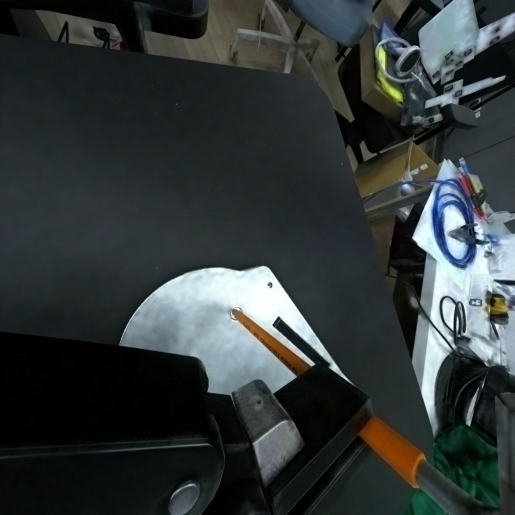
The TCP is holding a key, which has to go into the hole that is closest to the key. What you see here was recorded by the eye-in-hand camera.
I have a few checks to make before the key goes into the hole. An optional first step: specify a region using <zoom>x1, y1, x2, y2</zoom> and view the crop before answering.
<zoom>180, 250, 280, 350</zoom>
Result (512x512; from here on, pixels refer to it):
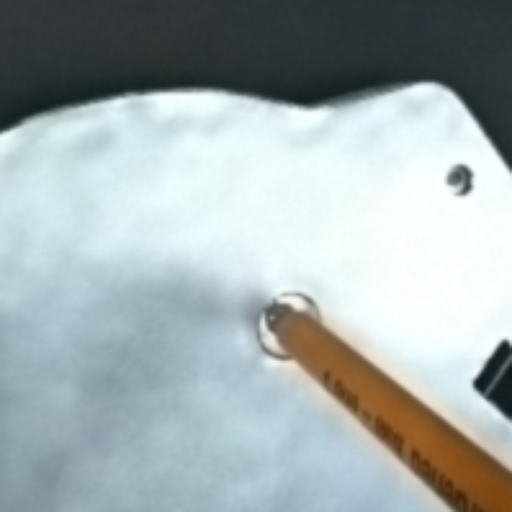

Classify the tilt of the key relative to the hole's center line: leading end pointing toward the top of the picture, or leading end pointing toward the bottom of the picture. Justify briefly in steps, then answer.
Leading end at (274, 313)
50 mm back along its center line: (389, 411)
If it were straight, that would be at (360, 387)
The difference has a component of 28.9 px toward the bottom of the picture
At about 7.27 px/mm, that's 28.9 / 7.27 = 4.0 mm
Its tail end leans asin(4.0 / 50) = 5° that way, so its leading end points toward the top of the picture
Final answer: Up

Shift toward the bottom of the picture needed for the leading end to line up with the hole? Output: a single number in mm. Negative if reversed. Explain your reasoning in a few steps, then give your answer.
Leading end at (274, 313), hole at (289, 326)
Gap along the axis ≈ 0.6 mm
Pushed straight in, it lands at (273, 312)
Its miss has a component of 14.9 px toward the top of the picture
Scale that way ≈ 5.22 px/mm
Offset = 14.9 / 5.22 = 2.9 mm
Final answer: 2.9

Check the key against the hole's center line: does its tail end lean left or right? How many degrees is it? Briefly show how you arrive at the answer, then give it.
Leading end at (274, 313)
50 mm back along its center line: (389, 411)
If it were straight, that would be at (360, 387)
The difference has a component of 30.1 px right
At about 6.63 px/mm, that's 30.1 / 6.63 = 4.5 mm
Its tail end leans asin(4.5 / 50) = 5° that way, so its leading end points left
Final answer: Right, 5 deg

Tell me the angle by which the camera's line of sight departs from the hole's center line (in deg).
20 deg

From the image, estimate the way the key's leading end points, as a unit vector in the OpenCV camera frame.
[-0.46, 0.00, 0.89]

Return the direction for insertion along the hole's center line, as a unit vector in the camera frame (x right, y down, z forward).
[-0.38, 0.09, 0.92]
